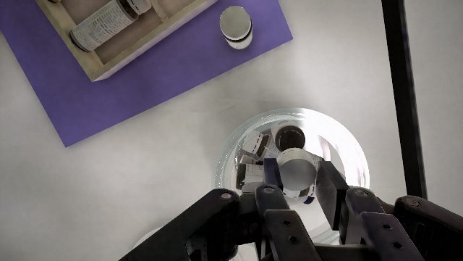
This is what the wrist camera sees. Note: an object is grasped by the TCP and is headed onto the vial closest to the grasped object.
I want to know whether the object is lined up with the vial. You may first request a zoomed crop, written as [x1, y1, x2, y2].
[230, 120, 330, 220]
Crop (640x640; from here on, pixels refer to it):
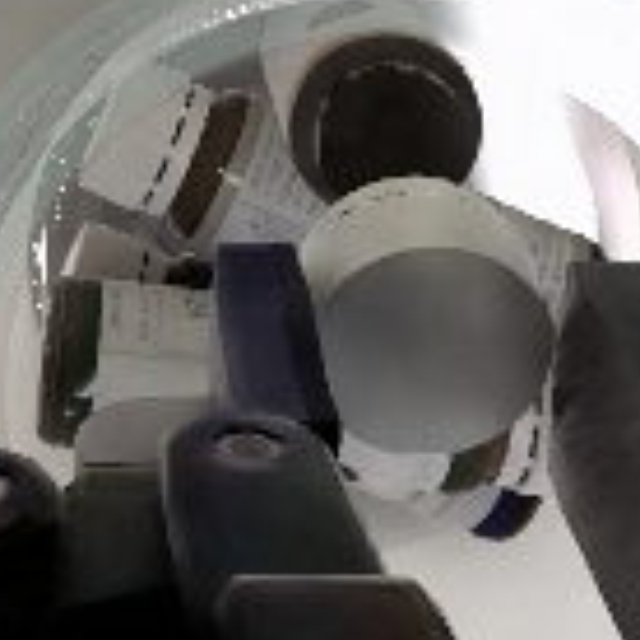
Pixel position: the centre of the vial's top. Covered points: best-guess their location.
(395, 147)
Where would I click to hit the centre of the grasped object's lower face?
(407, 276)
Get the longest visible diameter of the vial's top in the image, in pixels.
157
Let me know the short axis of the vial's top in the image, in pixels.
148
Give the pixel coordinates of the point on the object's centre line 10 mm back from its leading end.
(423, 333)
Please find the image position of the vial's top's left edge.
(317, 145)
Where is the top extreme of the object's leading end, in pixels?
(416, 175)
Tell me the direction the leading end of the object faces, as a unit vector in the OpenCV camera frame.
[0.06, -0.40, 0.92]
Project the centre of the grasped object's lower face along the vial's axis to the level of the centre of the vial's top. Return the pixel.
(349, 148)
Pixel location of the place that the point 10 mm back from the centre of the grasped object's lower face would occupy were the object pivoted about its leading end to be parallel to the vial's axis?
(423, 310)
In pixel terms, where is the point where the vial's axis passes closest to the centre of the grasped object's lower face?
(466, 274)
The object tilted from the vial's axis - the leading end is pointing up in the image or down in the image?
Up
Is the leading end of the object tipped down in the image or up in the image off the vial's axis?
Up
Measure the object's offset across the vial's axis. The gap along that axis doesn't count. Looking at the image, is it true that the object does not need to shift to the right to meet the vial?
No
